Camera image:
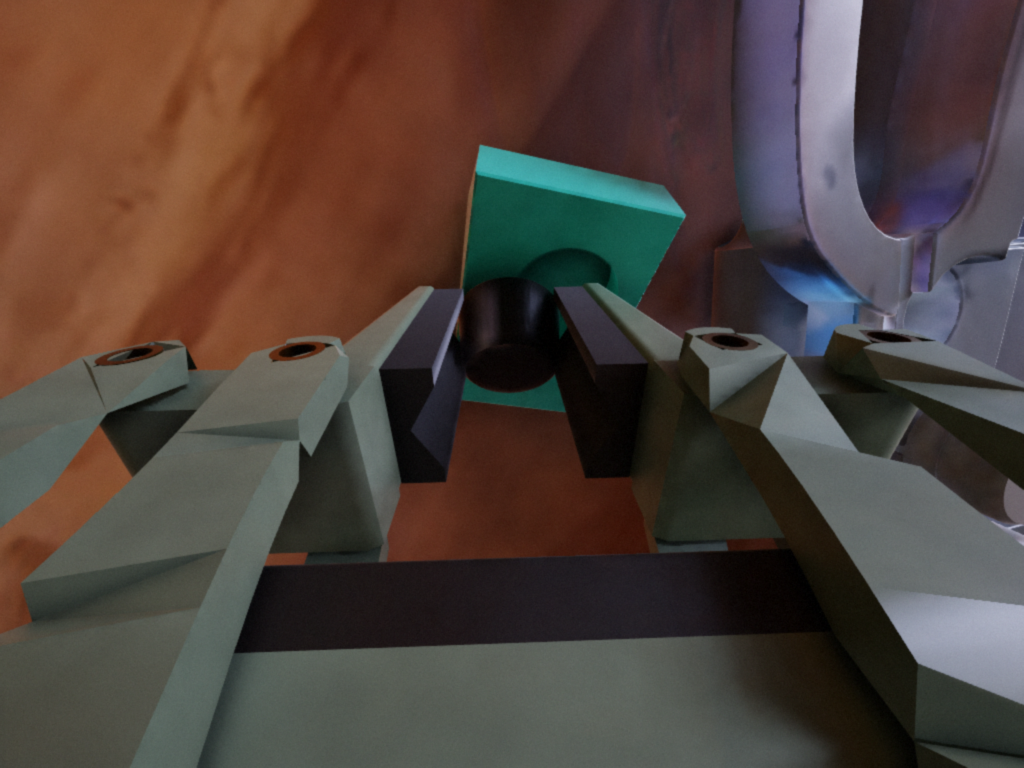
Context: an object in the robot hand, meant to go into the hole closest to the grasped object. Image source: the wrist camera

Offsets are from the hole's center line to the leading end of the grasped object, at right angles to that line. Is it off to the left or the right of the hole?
left

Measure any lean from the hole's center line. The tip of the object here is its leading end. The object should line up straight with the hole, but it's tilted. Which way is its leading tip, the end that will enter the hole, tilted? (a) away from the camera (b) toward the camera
b

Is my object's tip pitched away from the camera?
No.

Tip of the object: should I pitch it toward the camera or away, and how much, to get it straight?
Away, 11°
